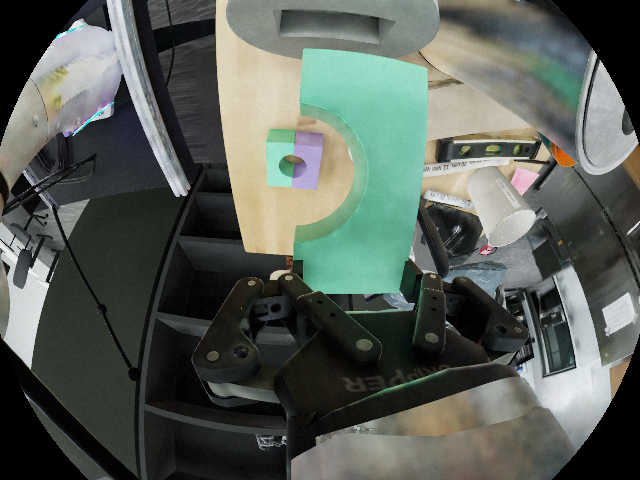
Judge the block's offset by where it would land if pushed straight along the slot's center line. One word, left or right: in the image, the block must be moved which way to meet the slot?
left
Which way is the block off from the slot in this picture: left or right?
right
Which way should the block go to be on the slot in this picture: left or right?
left
